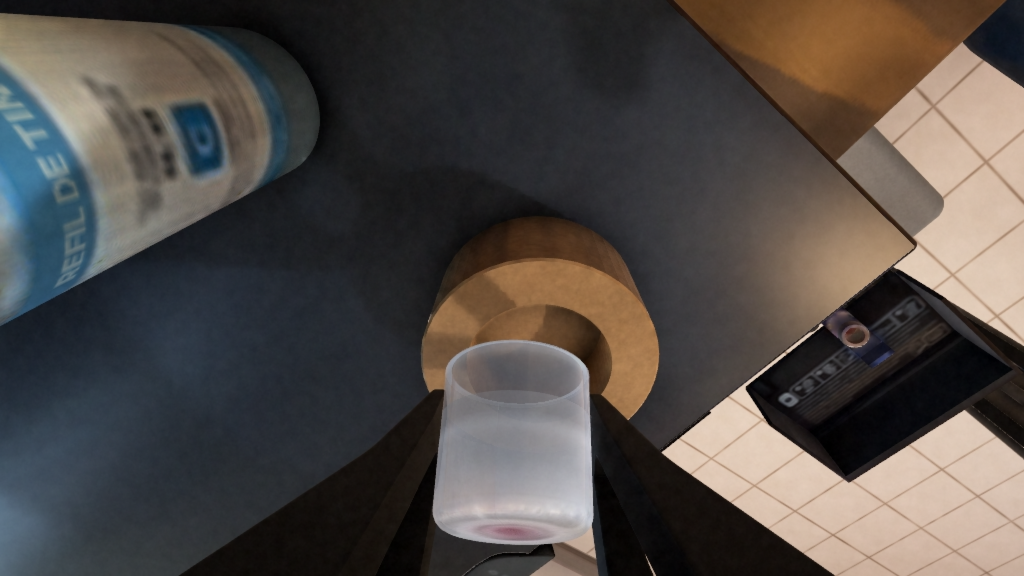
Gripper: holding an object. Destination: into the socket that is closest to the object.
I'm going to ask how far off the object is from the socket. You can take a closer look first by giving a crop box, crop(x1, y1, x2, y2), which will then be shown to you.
crop(280, 116, 740, 576)
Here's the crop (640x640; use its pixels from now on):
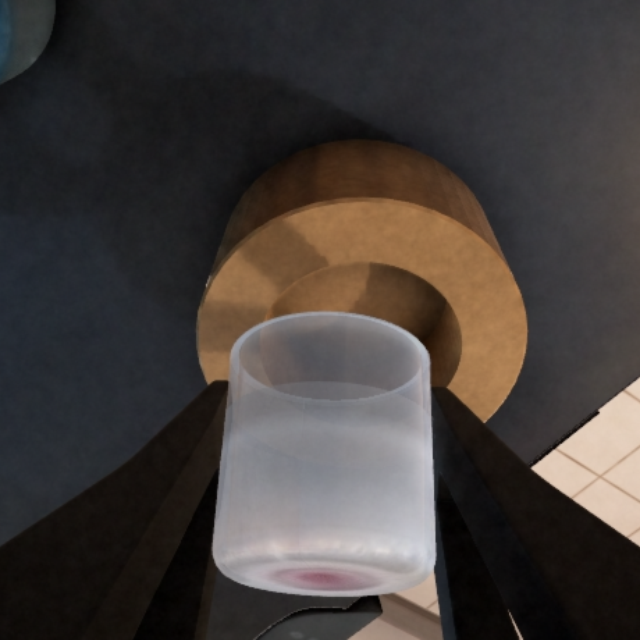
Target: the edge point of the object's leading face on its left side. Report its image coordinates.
(231, 360)
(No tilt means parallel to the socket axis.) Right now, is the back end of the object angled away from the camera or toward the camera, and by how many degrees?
Away from the camera, 25 degrees
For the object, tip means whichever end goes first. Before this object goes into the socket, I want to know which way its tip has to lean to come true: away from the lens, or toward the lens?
Away from the lens
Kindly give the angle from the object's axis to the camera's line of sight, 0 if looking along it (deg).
63°
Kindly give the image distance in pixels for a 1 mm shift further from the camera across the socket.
4.2
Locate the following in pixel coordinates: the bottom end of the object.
(330, 362)
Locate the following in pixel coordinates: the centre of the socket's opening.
(360, 350)
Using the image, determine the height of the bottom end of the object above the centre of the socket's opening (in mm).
9.8 mm
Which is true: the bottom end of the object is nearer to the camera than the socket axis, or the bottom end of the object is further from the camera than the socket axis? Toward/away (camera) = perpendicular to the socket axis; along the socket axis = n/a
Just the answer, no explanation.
Nearer
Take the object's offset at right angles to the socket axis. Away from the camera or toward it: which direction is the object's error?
Toward the camera.
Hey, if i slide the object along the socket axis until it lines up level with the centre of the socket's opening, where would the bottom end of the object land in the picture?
(330, 330)
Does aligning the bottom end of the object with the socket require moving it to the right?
Yes
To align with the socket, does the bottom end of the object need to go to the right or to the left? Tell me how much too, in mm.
Right, 5.7 mm
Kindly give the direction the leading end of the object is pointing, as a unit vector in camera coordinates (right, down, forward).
[0.03, -0.79, 0.61]
